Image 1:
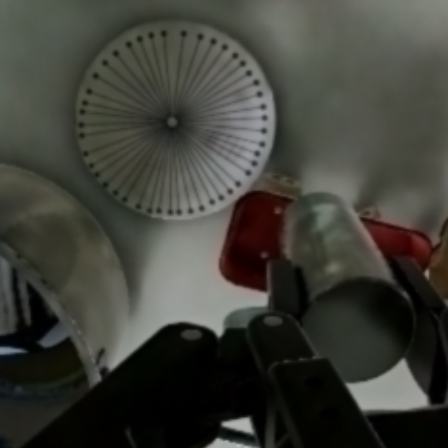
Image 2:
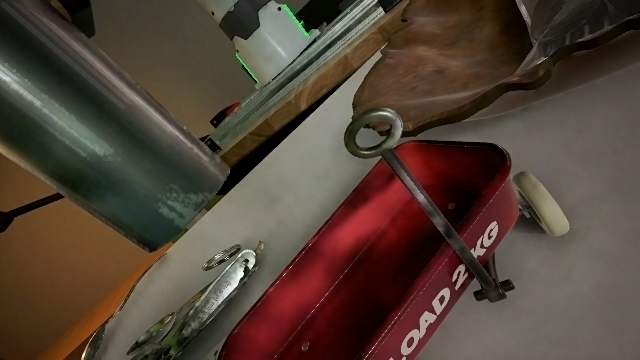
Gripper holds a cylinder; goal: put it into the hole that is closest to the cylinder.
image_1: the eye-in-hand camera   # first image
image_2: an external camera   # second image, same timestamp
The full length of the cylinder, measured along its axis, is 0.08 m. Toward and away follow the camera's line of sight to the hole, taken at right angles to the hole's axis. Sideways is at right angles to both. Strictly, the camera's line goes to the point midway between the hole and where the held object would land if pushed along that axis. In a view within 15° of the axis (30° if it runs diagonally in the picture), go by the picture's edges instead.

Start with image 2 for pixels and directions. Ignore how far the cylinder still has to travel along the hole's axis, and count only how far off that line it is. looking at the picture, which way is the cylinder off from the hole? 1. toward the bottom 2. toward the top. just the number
1

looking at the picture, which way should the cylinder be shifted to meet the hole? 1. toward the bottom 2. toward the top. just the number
2

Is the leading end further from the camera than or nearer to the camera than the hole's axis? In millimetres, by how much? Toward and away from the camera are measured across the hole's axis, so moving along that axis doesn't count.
Further, 25.7 mm

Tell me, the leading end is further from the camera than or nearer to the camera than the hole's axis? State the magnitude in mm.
Further, 25.7 mm

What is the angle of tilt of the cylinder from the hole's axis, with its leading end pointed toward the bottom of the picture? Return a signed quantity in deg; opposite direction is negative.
0

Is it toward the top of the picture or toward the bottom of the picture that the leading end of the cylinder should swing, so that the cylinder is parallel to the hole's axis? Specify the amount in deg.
0 degrees
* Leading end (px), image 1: (318, 231)
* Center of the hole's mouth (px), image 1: (328, 260)
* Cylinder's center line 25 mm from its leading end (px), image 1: (327, 255)
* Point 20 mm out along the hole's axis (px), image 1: (334, 277)
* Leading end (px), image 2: (191, 207)
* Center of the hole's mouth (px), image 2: (343, 264)
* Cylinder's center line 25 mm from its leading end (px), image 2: (115, 147)
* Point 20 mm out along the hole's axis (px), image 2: (295, 221)
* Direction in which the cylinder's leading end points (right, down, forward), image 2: [0.64, 0.67, 0.38]
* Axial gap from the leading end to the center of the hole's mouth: 36.9 mm
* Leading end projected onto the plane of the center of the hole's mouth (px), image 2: (278, 274)
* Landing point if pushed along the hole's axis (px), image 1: (308, 203)

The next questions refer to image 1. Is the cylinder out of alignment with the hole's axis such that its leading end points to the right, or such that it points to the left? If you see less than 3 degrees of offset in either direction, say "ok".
ok
